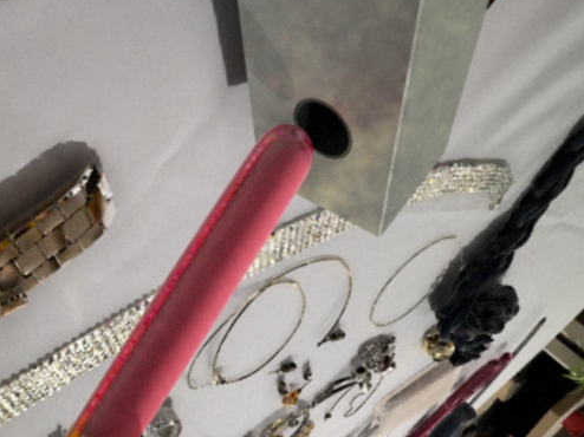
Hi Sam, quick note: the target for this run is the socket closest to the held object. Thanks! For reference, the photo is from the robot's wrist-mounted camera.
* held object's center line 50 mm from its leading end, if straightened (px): (132, 316)
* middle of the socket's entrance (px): (322, 129)
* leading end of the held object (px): (299, 131)
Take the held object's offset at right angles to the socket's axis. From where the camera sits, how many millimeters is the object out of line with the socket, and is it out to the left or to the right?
3.2 mm, to the left
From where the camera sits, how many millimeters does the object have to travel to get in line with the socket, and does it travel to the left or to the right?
3.2 mm, to the right
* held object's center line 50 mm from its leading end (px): (161, 342)
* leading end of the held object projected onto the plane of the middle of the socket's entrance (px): (310, 119)
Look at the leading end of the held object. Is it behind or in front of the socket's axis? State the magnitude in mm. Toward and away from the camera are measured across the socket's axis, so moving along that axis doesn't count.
0.0 mm
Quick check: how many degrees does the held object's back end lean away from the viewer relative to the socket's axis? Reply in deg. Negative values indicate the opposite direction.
+8
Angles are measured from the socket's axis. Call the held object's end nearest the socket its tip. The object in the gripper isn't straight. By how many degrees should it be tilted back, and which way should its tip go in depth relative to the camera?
8°, tip away from the camera
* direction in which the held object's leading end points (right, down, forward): [0.54, -0.82, 0.19]
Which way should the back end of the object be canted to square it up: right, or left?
It should be canted left.
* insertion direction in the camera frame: [0.63, -0.71, 0.32]
